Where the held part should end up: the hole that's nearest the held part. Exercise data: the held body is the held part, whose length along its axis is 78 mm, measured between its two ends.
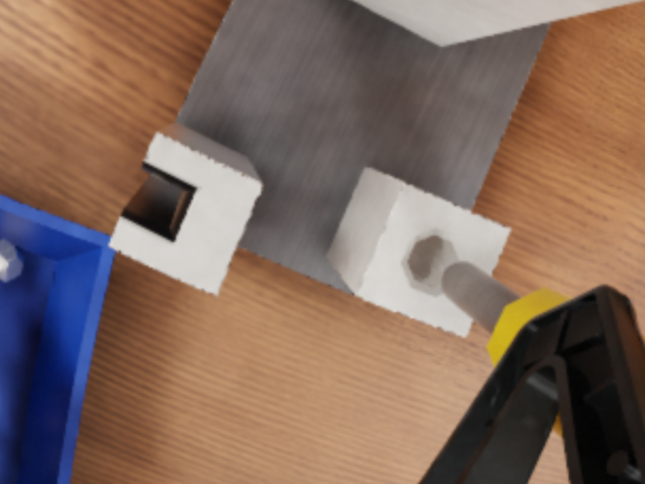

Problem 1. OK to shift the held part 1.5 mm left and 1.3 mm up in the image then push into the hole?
No. Swing the held part's back end 4° left and 5° up in the image, pivoting on its leading end. Then make that move, and slide it straight in.
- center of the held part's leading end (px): [452, 274]
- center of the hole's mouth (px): [435, 262]
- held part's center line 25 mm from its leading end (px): [508, 317]
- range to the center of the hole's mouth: 15.9 cm
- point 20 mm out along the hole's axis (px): [467, 284]
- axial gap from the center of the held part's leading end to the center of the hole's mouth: 6.1 mm
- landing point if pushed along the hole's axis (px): [443, 268]
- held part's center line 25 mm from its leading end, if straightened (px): [498, 305]
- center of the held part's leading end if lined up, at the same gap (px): [444, 268]
